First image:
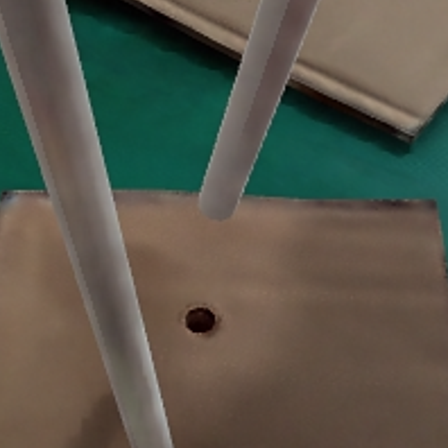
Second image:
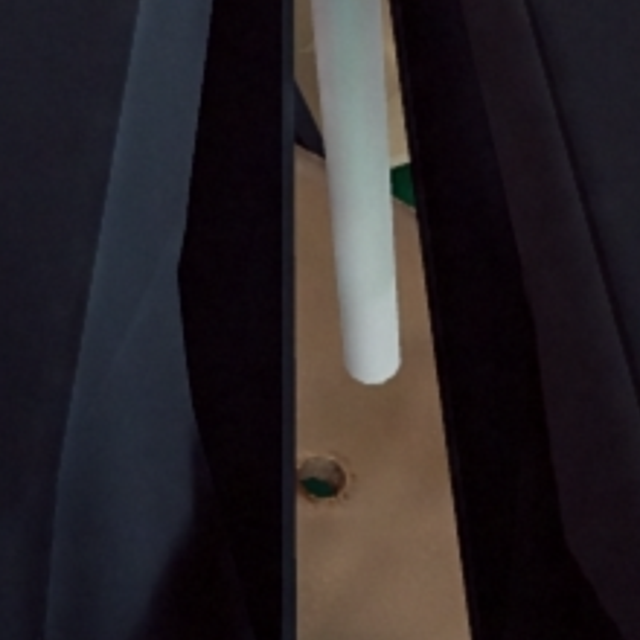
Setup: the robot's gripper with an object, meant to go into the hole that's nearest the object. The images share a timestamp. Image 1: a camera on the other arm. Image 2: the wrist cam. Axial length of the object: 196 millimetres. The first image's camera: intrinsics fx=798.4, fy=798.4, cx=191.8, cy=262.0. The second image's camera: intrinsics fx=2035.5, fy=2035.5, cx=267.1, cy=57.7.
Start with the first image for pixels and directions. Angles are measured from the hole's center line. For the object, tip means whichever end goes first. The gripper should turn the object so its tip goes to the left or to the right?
So the tip goes to the right.
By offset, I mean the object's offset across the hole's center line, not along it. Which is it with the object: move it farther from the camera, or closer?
Move it closer to the camera, 1 mm.
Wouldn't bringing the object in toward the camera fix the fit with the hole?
Yes
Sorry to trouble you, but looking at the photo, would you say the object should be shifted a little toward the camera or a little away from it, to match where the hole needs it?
toward
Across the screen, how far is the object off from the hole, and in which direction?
2 mm to the right
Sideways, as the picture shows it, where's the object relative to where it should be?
Too far right
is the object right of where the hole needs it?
yes
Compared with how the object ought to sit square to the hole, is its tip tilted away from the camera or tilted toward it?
Away from the camera
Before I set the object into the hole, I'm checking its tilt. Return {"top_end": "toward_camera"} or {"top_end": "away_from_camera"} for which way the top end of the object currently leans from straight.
{"top_end": "toward_camera"}
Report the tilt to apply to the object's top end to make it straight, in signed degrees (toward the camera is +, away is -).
-12°
